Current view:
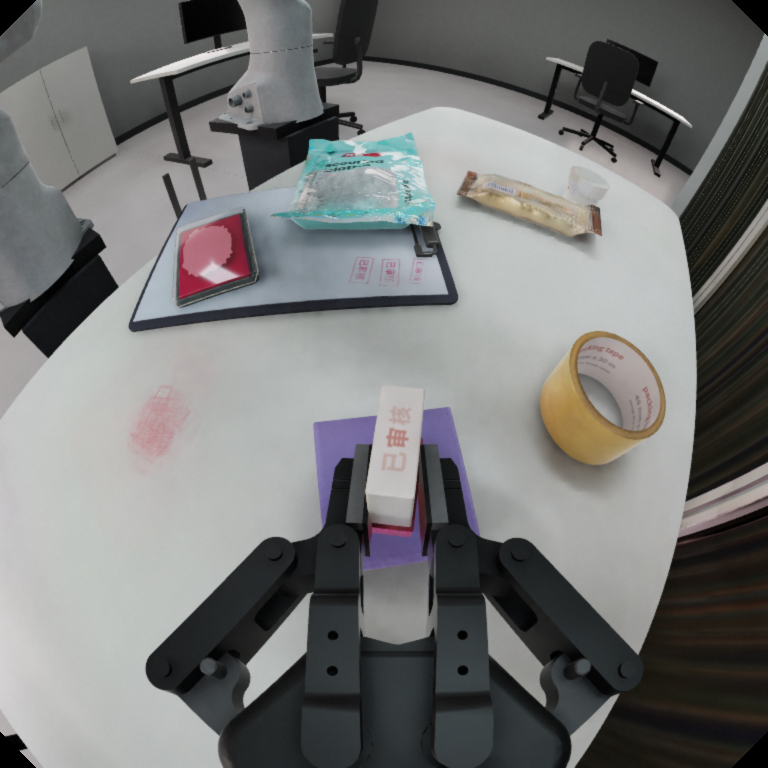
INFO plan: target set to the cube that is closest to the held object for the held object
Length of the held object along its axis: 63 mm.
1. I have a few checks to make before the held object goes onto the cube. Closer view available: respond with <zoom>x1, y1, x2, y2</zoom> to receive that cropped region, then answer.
<zoom>220, 320, 580, 680</zoom>
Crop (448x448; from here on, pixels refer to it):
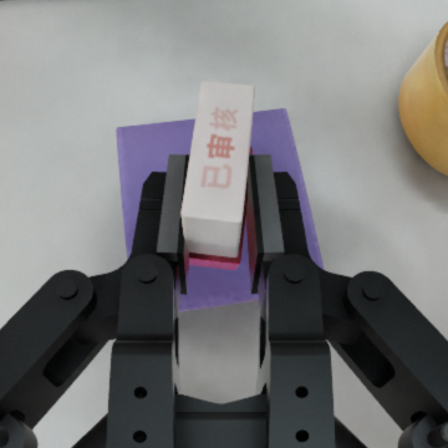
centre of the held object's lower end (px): (217, 214)
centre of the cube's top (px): (217, 205)
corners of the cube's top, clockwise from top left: (115, 126), (286, 106), (328, 284), (133, 316)
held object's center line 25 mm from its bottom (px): (218, 195)
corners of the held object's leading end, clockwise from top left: (199, 161), (248, 166), (237, 270), (184, 264)
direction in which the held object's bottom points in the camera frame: [0.02, 0.51, 0.86]

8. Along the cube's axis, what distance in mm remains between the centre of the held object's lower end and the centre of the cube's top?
Unclear when looking along the axis: about 0 to 6 mm. A look from the side would settle it.
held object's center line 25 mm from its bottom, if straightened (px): (224, 195)
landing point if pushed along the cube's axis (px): (217, 216)

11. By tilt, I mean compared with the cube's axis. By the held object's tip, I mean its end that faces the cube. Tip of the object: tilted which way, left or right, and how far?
4° to the right

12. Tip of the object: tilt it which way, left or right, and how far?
4° to the left

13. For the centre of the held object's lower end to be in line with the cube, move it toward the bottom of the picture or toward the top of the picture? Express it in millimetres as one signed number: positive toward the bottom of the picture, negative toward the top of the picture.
-4

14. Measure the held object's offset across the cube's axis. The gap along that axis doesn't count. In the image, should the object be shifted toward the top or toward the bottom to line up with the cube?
Toward the top

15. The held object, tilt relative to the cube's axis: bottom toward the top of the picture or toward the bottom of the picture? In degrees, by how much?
0°

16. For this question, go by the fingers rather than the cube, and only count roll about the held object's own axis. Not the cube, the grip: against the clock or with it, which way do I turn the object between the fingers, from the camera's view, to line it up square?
against

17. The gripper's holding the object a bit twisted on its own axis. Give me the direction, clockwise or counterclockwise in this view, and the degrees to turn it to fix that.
Counterclockwise, 7°

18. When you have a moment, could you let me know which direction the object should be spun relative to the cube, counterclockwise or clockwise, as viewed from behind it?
Counterclockwise

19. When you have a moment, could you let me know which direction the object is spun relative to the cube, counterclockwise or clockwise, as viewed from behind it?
Clockwise
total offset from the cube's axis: 4 mm
